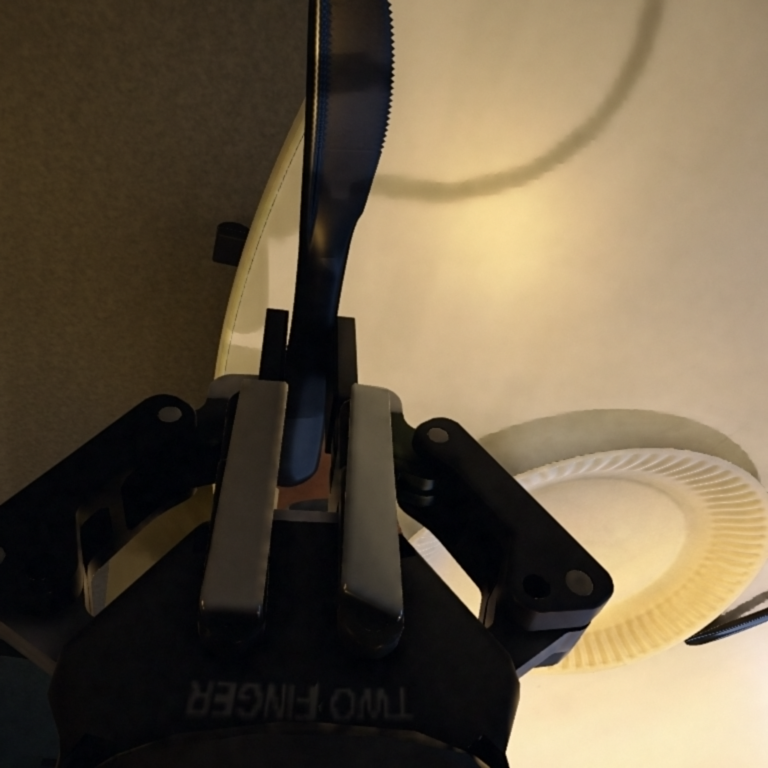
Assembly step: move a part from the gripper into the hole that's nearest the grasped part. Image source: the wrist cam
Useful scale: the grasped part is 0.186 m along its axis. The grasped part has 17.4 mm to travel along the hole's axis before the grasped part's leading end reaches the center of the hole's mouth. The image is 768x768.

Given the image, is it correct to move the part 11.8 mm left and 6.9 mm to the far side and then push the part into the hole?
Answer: No. That move goes the wrong way. Swing the part's rear end 5 degrees to the far side, pivoting on its leading end. Shift the part 11.8 mm right and 6.9 mm to the far side. Then guide it straight in.
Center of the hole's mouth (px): (317, 506)
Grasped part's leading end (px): (290, 485)
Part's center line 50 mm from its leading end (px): (302, 393)
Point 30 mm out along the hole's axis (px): (328, 454)
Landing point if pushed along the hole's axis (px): (284, 514)
